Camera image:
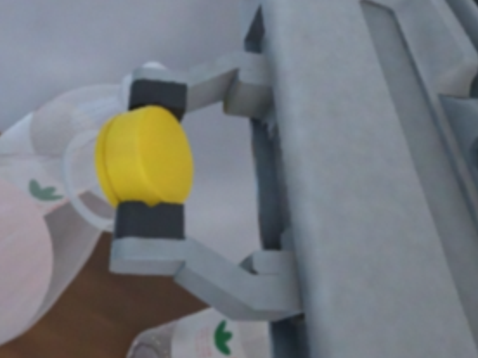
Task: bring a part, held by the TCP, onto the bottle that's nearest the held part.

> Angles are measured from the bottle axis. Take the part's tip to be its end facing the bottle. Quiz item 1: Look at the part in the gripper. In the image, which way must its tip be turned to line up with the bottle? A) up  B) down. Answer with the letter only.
B
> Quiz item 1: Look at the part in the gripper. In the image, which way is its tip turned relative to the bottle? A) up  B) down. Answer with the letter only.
A
